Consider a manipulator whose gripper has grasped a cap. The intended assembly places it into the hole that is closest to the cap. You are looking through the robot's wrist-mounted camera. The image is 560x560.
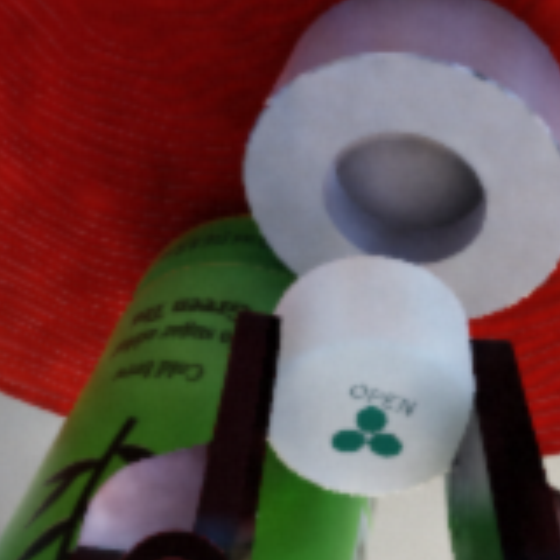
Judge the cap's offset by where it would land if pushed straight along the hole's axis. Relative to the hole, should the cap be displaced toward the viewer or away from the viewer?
Away from the viewer

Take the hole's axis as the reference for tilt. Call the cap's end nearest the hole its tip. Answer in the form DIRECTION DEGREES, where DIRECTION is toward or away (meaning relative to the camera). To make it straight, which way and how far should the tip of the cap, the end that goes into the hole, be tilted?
toward 5.3

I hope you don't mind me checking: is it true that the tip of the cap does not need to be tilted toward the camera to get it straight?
No

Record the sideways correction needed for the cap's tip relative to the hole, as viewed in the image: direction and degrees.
Right, 9.8°

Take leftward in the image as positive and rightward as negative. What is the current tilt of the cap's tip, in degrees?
9.8°
